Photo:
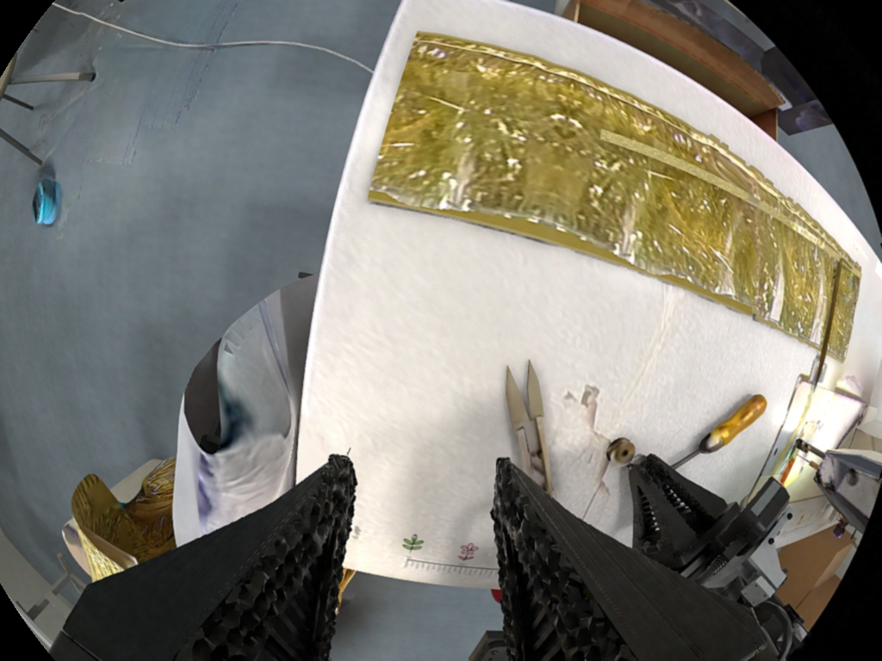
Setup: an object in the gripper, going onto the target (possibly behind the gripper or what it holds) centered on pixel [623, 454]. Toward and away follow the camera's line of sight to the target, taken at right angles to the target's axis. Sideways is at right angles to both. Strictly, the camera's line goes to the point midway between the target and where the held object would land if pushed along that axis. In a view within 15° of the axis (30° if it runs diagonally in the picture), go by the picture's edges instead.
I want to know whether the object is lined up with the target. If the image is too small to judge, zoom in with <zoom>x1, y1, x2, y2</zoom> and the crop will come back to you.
<zoom>590, 410, 690, 510</zoom>
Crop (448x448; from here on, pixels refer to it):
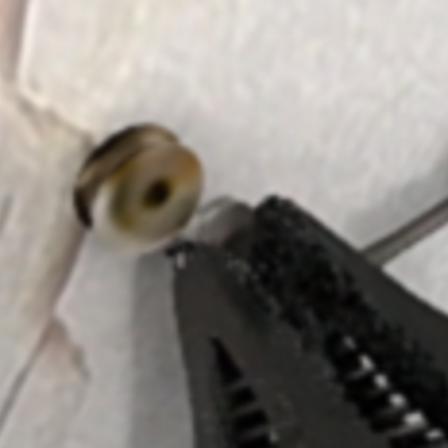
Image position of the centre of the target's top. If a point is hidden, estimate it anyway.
(149, 201)
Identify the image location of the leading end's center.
(211, 237)
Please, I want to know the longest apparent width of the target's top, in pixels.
131 px
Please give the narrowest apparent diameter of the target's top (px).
89 px
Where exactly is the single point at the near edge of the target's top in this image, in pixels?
(117, 168)
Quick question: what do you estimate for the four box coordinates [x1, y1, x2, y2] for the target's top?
[92, 143, 204, 256]
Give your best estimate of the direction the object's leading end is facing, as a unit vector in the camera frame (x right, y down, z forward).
[-0.24, -0.08, 0.97]
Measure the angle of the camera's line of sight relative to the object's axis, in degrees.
53°
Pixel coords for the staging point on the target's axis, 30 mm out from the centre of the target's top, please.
(229, 285)
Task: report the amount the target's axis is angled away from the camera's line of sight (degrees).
44°
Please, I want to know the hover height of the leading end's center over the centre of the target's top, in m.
0.0055 m
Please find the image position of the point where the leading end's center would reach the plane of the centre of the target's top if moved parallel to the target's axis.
(196, 222)
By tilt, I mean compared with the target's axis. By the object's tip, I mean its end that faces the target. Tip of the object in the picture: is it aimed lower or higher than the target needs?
lower
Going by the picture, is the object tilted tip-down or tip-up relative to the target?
tip-down
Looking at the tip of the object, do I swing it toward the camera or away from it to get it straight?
Away
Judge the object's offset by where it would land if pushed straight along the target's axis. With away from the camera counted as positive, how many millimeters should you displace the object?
-13.3 mm
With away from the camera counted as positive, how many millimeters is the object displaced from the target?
13.3 mm
